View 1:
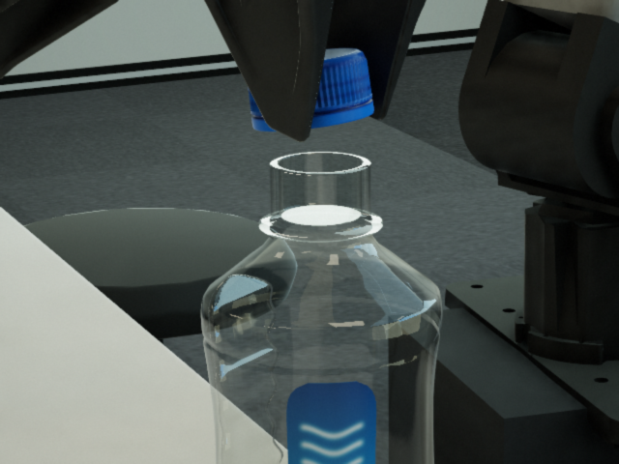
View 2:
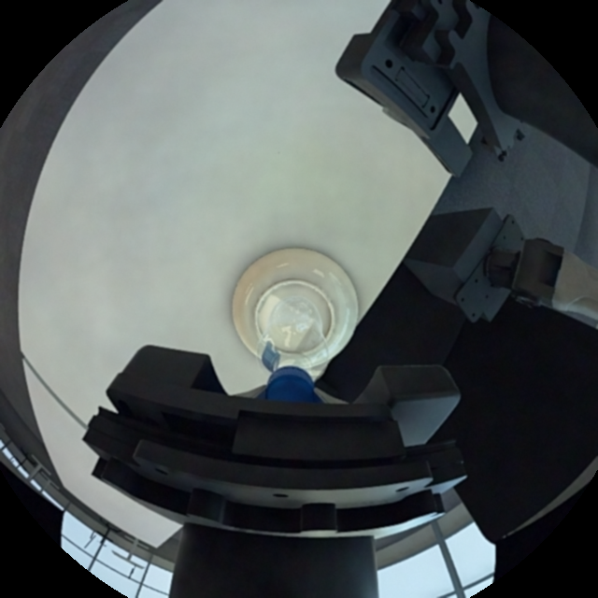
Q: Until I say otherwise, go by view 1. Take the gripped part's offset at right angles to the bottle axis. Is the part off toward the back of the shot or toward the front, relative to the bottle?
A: Toward the back

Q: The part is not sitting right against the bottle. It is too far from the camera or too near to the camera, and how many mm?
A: Too far from the camera, by 2 mm.

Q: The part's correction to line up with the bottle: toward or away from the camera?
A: Toward

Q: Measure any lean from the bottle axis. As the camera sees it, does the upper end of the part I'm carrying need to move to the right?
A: Yes

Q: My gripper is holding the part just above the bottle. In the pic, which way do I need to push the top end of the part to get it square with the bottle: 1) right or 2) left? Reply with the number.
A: 1

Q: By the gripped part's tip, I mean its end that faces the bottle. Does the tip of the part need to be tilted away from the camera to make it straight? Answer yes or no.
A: yes

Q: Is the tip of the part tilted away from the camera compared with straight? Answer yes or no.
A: no

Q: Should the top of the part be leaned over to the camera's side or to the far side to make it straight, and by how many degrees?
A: To the camera's side, 4 degrees.

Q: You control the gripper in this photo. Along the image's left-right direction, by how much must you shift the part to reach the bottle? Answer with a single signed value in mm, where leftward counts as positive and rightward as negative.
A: -2 mm
